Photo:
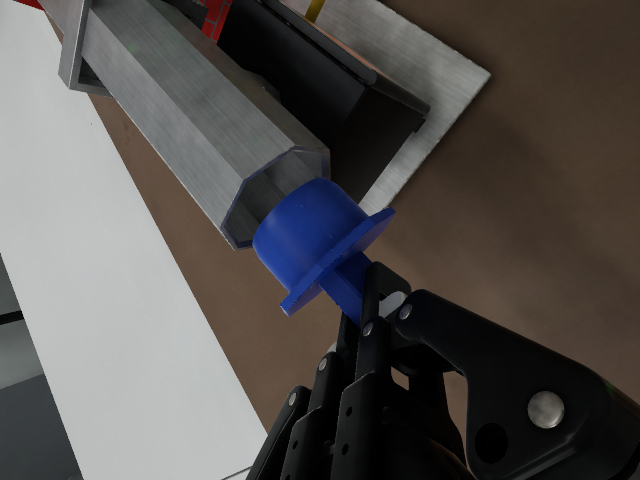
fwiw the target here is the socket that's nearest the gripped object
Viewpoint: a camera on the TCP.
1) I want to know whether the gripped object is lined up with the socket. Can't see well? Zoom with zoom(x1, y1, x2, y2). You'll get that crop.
zoom(220, 110, 430, 320)
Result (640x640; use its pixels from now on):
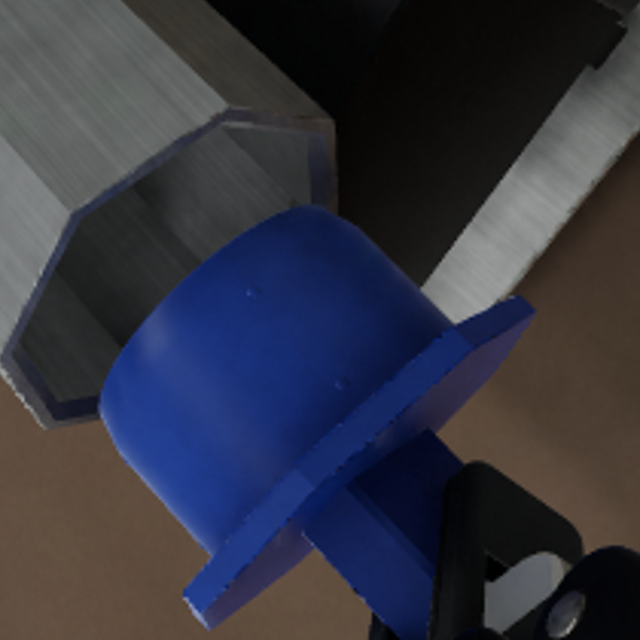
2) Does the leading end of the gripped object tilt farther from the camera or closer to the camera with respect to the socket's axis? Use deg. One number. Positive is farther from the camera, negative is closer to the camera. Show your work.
If it were straight, the gripped object would be seen about 64° from end-on
It's seen about 73° from end-on
Its tail end leans 73 - 64 = 9° farther from the camera, so its leading end points closer to the camera
Answer: -9
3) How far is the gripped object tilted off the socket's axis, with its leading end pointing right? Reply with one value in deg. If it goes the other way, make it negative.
-1
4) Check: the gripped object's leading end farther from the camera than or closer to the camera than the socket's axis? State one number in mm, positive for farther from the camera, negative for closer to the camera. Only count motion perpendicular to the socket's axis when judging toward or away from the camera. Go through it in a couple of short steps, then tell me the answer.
Leading end at (217, 317), socket at (187, 281)
Gap along the axis ≈ 4.8 mm
Pushed straight in, it lands at (198, 297)
Its miss has a component of 19.4 px farther from the camera
Scale that way ≈ 3.23 px/mm
Offset = 19.4 / 3.23 = 6.0 mm
Answer: 6.0
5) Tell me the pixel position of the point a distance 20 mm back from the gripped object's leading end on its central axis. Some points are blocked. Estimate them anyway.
(307, 413)
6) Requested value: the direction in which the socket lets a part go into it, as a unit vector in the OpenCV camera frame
[-0.64, -0.69, 0.34]
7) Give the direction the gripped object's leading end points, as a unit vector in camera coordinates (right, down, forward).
[-0.68, -0.71, 0.19]
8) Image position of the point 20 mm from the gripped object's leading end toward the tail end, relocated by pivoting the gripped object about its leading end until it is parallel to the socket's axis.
(302, 410)
